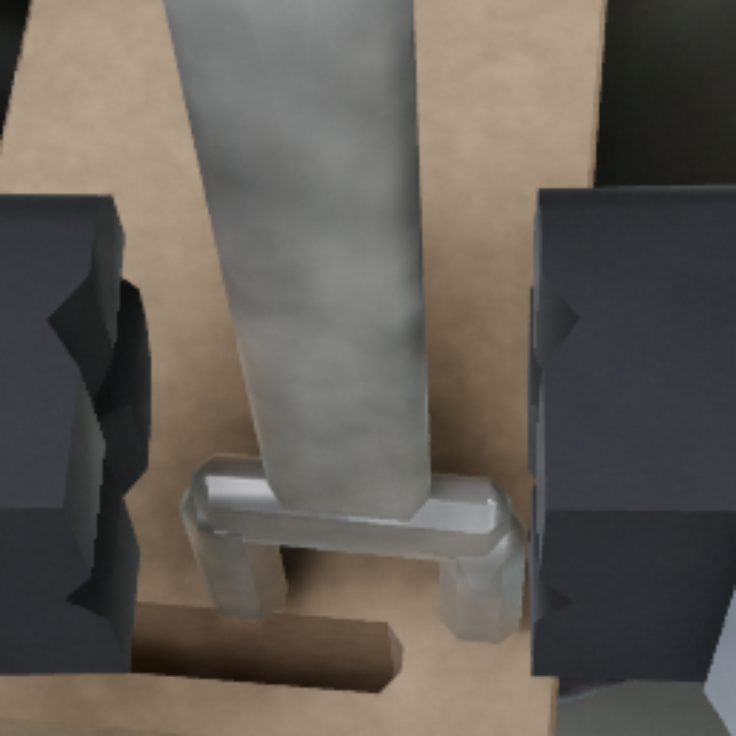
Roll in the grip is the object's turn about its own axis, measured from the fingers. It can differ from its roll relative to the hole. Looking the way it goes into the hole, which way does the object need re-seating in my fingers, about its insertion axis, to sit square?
Counterclockwise
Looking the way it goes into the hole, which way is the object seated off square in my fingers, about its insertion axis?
Clockwise
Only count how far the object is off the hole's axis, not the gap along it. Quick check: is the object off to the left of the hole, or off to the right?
It's off to the right.
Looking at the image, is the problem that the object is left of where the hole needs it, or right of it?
It's right of it.
